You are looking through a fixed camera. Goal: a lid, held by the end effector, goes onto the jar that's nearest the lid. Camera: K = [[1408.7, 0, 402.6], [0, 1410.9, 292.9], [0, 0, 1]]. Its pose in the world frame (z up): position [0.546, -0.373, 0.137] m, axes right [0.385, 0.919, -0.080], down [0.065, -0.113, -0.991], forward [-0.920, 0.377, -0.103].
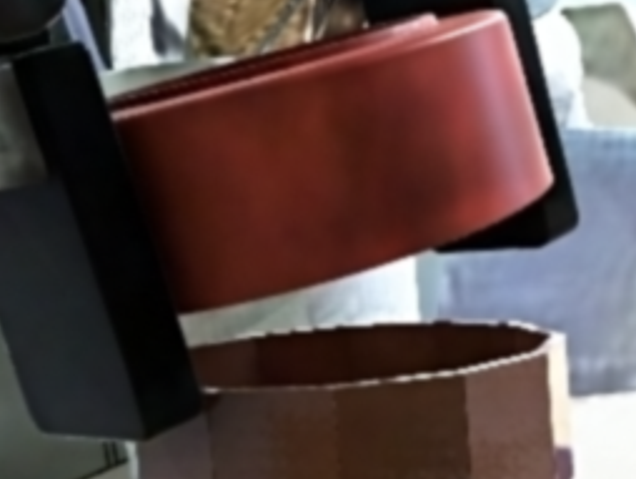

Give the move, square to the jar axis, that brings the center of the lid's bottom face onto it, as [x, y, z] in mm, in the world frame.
[2.5, 2.0, 0.0]
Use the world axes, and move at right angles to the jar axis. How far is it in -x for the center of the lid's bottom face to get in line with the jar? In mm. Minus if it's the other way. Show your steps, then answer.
Move right ≈ 2.8 mm, along [0.33, 0.94, 0.00]
Move away from the camera ≈ -1.7 mm, along [-0.94, 0.33, 0.00]
x: 2.8 × 0.33 + -1.7 × -0.94 = 2.5 mm
Answer: -2.5
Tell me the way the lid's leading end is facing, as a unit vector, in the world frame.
[-0.03, 0.20, -0.98]
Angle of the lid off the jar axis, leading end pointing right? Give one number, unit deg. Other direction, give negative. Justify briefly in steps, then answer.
Leading end at (309, 239)
20 mm back along its center line: (261, 65)
If it were straight, that would be at (293, 60)
The difference has a component of 32.5 px left
At about 9.07 px/mm, that's 32.5 / 9.07 = 3.6 mm
Its rear end leans asin(3.6 / 20) = 10° that way, so its leading end points right
Answer: 10
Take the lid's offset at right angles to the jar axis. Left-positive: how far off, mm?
2.8 mm
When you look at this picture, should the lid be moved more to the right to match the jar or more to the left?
right
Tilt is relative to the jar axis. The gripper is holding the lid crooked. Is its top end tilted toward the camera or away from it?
toward
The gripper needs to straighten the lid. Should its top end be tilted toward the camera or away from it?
away
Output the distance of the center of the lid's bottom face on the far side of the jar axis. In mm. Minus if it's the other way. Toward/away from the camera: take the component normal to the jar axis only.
1.7
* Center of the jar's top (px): (343, 349)
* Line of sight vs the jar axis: 82°
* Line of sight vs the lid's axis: 81°
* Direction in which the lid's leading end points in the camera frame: [0.25, 0.95, 0.21]
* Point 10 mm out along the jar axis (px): (335, 261)
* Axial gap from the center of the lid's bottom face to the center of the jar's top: 12.5 mm
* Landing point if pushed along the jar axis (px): (318, 349)
